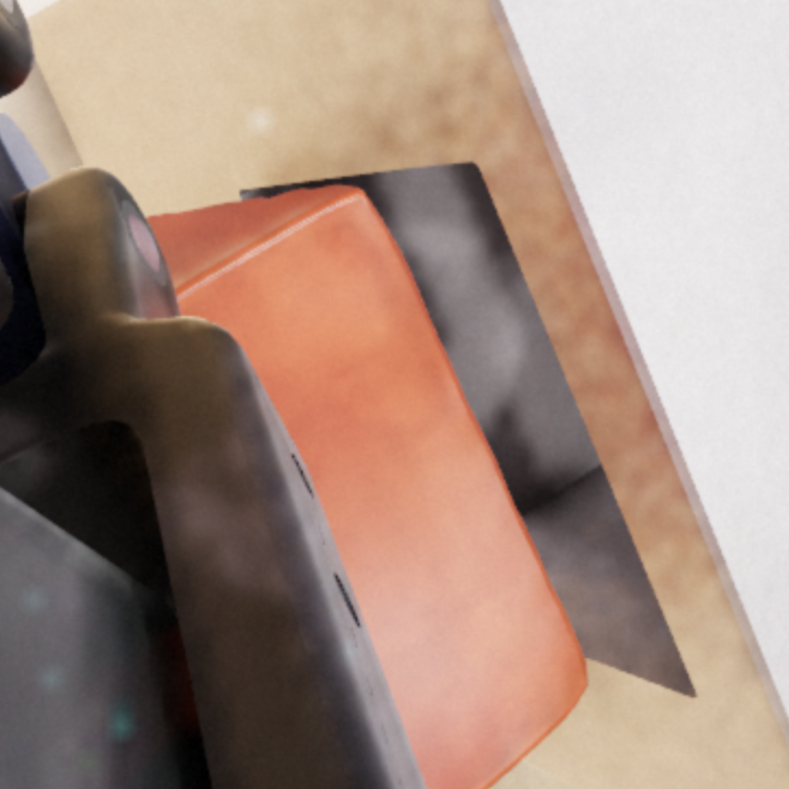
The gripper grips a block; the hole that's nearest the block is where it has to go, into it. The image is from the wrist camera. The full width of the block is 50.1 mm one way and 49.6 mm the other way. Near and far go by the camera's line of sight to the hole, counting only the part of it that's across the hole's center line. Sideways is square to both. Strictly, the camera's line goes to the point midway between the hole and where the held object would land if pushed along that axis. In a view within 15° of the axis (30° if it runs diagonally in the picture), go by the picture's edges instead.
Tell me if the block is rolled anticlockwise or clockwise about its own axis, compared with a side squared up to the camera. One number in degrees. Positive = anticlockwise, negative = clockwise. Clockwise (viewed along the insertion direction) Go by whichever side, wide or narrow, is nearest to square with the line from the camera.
-19
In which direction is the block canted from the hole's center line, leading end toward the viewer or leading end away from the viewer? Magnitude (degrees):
away, 4°
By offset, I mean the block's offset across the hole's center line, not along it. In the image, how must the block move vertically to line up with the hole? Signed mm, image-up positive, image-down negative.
-4 mm
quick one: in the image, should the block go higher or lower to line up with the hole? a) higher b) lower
b
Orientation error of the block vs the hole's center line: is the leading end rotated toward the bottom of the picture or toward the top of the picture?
up
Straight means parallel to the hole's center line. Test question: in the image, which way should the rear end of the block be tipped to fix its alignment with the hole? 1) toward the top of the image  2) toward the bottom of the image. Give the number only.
1
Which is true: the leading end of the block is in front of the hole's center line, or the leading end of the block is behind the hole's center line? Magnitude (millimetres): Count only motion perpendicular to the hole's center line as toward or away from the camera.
0 mm
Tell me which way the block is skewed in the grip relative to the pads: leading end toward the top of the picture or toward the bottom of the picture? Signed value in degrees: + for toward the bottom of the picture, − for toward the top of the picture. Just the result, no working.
0
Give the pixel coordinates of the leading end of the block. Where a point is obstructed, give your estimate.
(343, 426)
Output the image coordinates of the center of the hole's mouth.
(439, 414)
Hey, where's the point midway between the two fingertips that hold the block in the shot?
(173, 515)
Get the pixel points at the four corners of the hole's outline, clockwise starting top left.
(237, 190), (476, 159), (699, 700), (413, 592)
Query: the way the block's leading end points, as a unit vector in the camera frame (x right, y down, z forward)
[0.74, -0.43, 0.51]
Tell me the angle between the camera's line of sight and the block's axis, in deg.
65°
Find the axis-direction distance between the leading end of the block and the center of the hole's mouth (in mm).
9 mm
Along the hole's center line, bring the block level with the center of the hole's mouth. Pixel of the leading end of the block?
(418, 381)
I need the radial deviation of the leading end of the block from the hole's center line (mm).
4 mm
